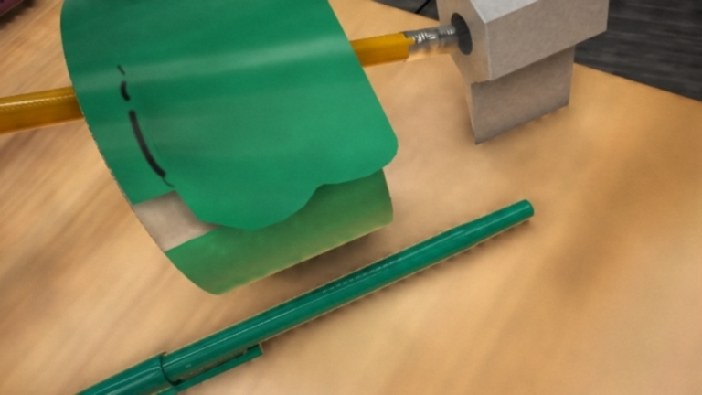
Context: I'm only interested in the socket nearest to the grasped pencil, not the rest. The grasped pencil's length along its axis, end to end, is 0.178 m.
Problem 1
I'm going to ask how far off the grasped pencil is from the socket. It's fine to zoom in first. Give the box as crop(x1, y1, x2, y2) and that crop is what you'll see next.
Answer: crop(330, 0, 500, 170)
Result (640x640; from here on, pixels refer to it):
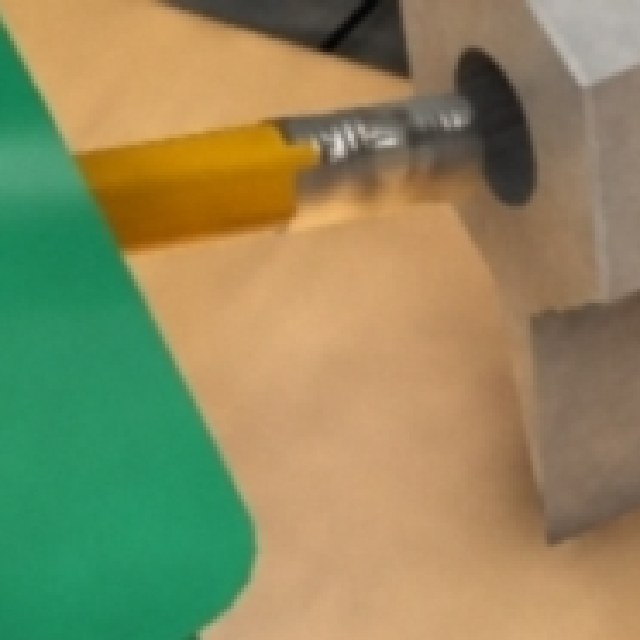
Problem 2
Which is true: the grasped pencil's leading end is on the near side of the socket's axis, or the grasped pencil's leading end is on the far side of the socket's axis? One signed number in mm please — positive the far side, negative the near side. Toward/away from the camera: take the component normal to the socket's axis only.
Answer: -0.8
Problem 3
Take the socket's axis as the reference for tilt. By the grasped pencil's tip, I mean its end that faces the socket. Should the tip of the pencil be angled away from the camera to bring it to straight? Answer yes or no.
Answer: no
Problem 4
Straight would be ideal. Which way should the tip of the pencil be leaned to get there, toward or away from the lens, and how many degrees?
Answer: Toward the lens, 12°
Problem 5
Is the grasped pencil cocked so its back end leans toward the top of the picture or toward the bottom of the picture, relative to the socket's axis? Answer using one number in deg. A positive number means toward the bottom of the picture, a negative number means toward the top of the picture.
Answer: -11
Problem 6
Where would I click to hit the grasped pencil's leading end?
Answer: [454, 147]
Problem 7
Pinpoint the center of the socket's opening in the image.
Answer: [493, 128]
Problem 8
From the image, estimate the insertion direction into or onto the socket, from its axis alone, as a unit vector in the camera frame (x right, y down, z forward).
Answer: [0.91, -0.40, 0.05]
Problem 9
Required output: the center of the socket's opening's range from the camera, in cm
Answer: 14.6 cm
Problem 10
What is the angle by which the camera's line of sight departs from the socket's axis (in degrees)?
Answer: 68
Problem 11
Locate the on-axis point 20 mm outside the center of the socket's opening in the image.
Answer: [249, 233]
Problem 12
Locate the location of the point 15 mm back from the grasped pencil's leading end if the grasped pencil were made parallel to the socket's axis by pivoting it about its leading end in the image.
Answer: [269, 226]
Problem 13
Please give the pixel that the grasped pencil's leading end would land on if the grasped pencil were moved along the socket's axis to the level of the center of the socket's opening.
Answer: [498, 129]
